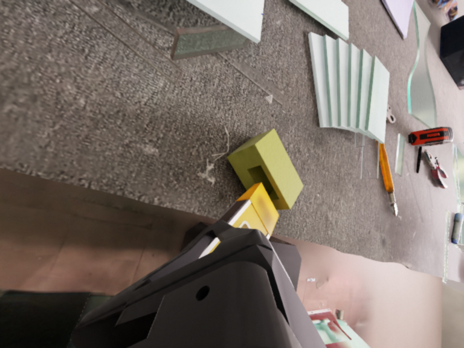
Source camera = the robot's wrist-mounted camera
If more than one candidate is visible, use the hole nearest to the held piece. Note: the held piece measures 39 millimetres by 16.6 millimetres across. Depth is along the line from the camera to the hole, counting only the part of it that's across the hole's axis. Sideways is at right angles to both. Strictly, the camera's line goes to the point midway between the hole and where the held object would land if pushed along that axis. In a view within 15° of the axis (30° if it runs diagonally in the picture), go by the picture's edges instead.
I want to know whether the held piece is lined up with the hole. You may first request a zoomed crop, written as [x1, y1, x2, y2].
[210, 150, 310, 250]
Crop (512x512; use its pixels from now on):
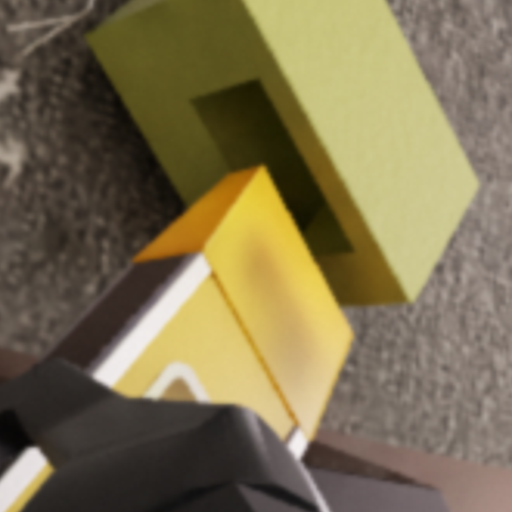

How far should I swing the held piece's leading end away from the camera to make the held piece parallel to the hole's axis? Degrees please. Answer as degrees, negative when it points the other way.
-4

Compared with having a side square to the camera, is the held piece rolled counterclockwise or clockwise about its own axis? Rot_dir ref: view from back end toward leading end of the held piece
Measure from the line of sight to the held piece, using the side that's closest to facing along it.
clockwise

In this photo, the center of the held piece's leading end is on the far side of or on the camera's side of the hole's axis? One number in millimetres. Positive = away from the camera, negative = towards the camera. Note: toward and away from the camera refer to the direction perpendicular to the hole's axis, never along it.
4.4

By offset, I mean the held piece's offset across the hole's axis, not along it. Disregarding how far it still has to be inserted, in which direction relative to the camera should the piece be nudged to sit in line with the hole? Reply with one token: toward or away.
toward

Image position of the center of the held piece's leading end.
(292, 253)

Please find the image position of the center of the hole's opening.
(271, 174)

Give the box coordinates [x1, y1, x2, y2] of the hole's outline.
[189, 77, 355, 260]

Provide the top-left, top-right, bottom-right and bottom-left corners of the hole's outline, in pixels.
(189, 99), (258, 77), (355, 252), (282, 260)

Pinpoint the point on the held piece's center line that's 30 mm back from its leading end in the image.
(218, 351)

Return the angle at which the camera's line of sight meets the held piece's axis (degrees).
44°

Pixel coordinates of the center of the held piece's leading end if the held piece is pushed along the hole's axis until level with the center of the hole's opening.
(313, 225)
